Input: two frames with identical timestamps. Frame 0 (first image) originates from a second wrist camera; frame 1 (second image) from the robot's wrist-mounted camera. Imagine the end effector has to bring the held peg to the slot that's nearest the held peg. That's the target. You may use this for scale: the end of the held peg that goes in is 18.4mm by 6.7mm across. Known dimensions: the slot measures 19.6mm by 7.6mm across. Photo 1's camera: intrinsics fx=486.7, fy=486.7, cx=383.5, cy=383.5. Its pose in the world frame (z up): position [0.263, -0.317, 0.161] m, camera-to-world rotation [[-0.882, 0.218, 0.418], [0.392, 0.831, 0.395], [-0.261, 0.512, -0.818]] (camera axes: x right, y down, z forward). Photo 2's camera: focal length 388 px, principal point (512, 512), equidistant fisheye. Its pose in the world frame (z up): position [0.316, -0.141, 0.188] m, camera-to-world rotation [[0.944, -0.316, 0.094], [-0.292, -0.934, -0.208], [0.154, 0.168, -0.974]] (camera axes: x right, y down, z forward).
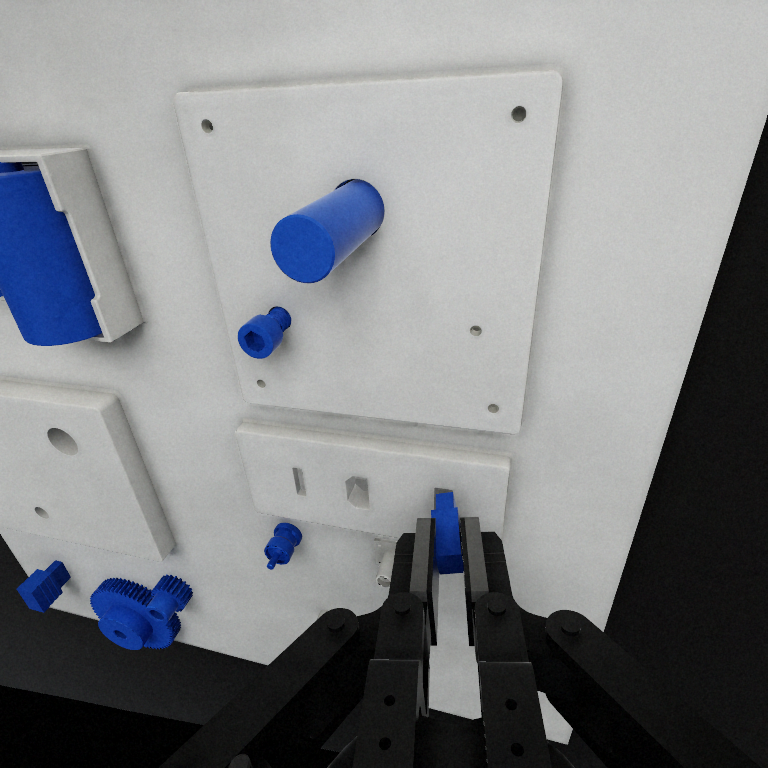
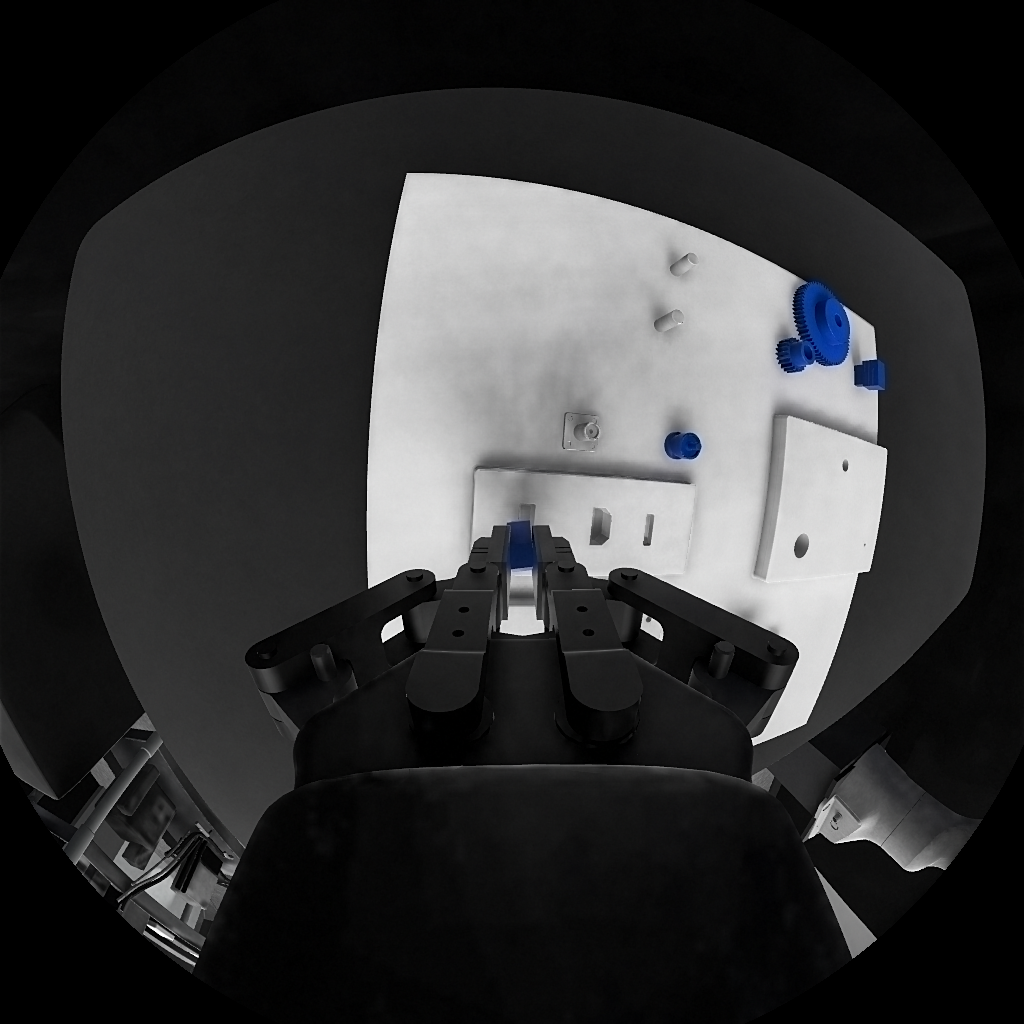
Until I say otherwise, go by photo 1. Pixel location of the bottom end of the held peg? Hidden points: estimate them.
(448, 509)

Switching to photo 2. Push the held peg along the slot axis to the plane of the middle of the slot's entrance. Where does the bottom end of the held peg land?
(518, 536)

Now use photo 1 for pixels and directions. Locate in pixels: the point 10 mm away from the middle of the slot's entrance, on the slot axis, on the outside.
(439, 524)

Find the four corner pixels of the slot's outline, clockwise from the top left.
(434, 487), (452, 490), (451, 524), (433, 521)

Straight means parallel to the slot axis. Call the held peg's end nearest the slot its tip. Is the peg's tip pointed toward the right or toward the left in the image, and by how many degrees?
Toward the left, 10°

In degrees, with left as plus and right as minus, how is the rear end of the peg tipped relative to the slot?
-10°

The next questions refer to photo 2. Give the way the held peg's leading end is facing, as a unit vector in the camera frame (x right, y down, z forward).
[0.02, -0.16, 0.99]

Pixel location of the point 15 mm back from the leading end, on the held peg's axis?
(521, 548)

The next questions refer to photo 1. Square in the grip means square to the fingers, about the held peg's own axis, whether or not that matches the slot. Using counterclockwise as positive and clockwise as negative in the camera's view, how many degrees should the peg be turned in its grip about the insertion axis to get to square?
-7°

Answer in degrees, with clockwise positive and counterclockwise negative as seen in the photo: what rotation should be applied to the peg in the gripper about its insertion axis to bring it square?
+7°

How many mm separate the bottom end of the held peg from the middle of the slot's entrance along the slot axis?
7 mm

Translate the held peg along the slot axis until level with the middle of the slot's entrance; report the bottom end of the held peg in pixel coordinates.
(451, 497)

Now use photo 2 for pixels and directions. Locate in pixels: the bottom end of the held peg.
(521, 540)

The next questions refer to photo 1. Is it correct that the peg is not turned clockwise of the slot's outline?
Yes

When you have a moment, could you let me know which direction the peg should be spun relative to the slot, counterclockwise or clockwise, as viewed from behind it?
Clockwise

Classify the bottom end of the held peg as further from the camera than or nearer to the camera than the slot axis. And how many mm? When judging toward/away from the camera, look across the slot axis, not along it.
6 mm nearer

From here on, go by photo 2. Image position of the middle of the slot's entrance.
(526, 524)

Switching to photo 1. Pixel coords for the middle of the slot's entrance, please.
(443, 506)

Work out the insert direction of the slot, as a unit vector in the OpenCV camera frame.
[0.26, -0.51, 0.82]

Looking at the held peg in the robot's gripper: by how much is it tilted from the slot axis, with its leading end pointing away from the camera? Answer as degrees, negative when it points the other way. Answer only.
+1

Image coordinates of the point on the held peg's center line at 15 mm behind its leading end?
(449, 540)

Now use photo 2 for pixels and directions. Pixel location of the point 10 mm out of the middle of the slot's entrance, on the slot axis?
(530, 529)

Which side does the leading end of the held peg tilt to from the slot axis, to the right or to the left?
right

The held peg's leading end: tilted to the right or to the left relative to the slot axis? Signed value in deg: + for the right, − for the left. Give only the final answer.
+10
